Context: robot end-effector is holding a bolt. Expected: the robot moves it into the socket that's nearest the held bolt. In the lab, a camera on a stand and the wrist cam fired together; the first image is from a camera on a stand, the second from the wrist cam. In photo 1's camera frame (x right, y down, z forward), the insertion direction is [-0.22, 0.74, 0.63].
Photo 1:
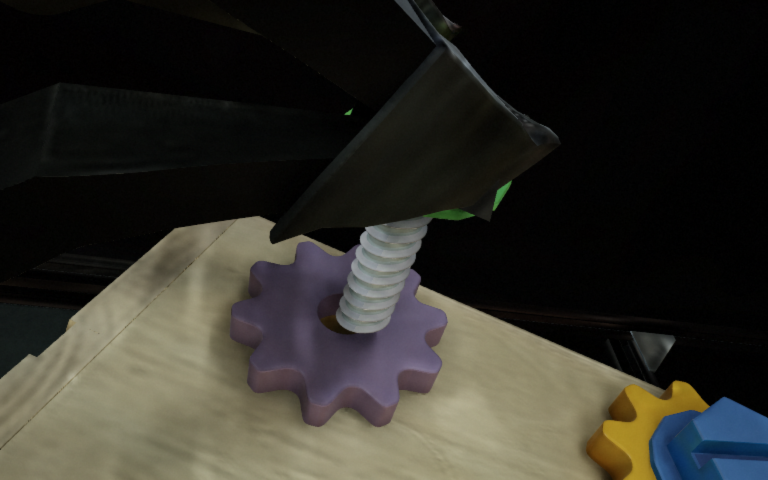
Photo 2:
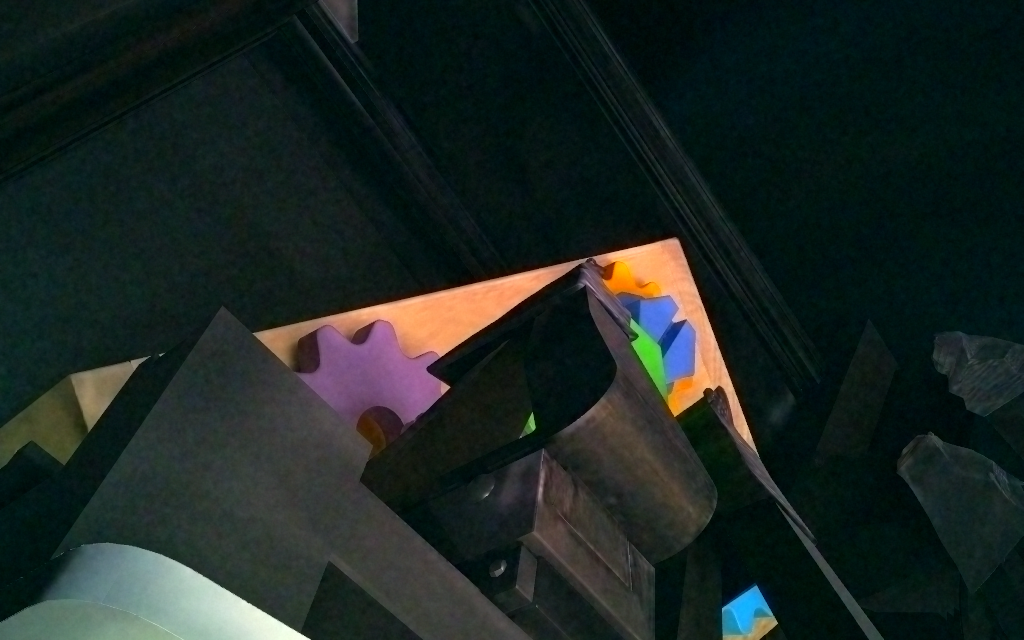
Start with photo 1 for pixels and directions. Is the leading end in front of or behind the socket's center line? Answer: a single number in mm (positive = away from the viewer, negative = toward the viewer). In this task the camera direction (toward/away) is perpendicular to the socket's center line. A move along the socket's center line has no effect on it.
-5.4
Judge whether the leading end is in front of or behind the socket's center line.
in front
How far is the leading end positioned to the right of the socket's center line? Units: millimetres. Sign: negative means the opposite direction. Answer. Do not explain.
3.7
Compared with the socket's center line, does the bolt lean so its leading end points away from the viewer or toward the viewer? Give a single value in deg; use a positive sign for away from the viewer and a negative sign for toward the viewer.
1
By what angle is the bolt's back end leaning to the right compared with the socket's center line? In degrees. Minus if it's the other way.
3
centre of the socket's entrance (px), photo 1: (344, 313)
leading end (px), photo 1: (358, 320)
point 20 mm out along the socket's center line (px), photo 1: (359, 253)
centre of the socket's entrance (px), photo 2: (382, 435)
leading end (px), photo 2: (417, 445)
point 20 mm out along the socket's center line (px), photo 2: (437, 415)
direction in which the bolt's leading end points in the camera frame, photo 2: [-0.69, 0.29, 0.66]
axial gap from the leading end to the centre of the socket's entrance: 4.6 mm
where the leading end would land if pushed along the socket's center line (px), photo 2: (405, 449)
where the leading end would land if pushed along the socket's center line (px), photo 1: (354, 333)
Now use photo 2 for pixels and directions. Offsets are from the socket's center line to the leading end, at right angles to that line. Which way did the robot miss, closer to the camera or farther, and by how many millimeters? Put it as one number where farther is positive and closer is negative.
+4.8 mm
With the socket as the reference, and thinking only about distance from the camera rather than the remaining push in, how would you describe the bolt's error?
Further from the camera than the target
